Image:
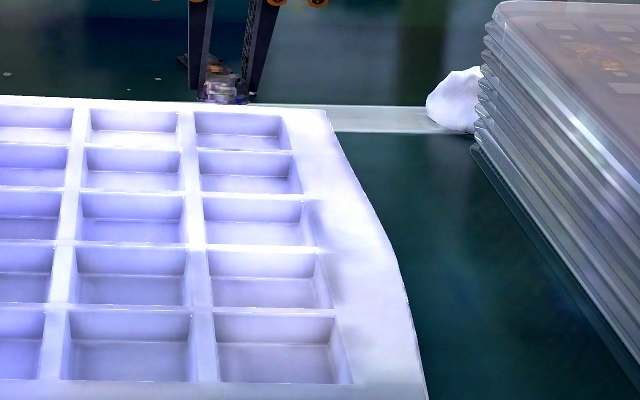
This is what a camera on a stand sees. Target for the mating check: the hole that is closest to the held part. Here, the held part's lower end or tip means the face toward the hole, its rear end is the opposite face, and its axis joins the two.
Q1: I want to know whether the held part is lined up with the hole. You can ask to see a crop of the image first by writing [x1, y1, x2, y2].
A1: [120, 20, 330, 230]
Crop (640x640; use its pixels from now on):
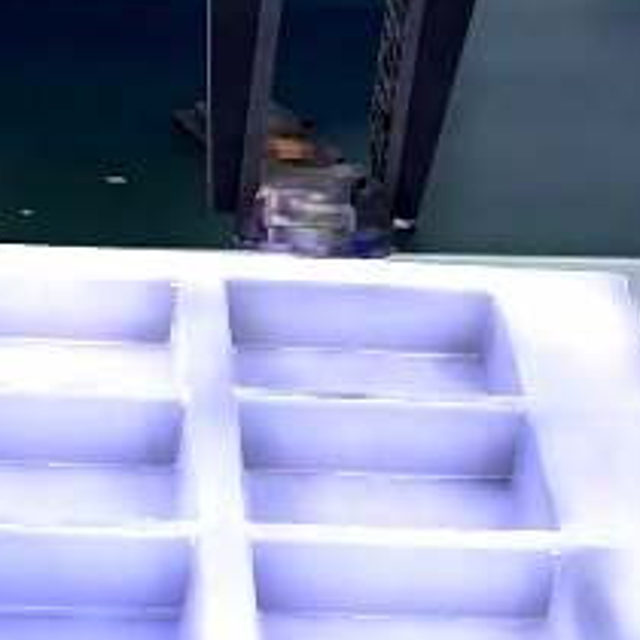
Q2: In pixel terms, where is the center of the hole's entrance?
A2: [368, 333]
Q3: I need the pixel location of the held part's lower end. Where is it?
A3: [315, 216]
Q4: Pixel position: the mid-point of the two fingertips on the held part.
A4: [313, 158]
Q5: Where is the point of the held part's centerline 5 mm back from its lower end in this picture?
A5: [317, 187]
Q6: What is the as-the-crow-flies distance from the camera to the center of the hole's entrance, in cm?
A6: 77.6 cm
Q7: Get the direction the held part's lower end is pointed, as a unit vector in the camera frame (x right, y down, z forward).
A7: [-0.09, 0.92, 0.39]
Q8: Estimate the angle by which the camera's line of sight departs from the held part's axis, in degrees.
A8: 71 deg
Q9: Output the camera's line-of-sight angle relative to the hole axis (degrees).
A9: 71 deg
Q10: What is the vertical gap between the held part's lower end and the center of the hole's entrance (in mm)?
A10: 18.6 mm
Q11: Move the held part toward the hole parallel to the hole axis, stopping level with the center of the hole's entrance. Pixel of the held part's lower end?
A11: [309, 321]
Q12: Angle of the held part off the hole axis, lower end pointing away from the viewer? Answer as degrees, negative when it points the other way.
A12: 1
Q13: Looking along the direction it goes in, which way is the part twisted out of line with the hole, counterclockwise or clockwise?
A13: It's twisted 4° clockwise out of line.
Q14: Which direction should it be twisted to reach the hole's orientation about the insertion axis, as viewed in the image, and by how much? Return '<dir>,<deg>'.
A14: counterclockwise,4
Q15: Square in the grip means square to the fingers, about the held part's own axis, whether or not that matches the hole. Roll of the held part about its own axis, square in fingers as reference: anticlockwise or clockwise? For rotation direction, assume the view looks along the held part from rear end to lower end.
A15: clockwise
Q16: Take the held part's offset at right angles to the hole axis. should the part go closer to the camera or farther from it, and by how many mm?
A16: closer to the camera, 4.6 mm
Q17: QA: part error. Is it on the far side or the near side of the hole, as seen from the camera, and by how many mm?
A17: Far side, 4.6 mm
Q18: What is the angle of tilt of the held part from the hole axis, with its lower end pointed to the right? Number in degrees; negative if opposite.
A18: -1
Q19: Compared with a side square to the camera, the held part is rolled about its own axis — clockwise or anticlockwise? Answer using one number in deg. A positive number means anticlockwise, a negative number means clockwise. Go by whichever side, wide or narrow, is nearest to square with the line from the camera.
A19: 0
